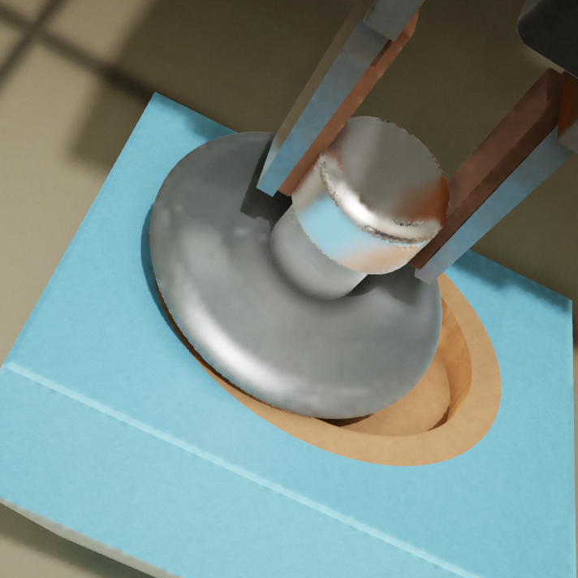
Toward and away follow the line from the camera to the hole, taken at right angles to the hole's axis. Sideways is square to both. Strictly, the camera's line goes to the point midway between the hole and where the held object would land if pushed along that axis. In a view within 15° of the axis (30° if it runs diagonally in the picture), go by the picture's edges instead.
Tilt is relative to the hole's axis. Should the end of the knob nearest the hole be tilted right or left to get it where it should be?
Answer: right

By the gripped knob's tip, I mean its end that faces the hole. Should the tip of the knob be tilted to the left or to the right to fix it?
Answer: The tip should be tilted to the right.

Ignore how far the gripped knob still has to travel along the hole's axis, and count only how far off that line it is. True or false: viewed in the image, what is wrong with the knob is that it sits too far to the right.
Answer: False

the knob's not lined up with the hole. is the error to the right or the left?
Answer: to the left

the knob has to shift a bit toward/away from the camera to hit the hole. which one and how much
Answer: away, 6.8 mm

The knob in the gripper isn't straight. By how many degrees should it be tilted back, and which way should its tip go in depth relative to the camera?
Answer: 14°, tip toward the camera

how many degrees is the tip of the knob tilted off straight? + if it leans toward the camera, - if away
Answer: -14°

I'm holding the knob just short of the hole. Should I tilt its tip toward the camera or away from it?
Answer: Toward the camera.
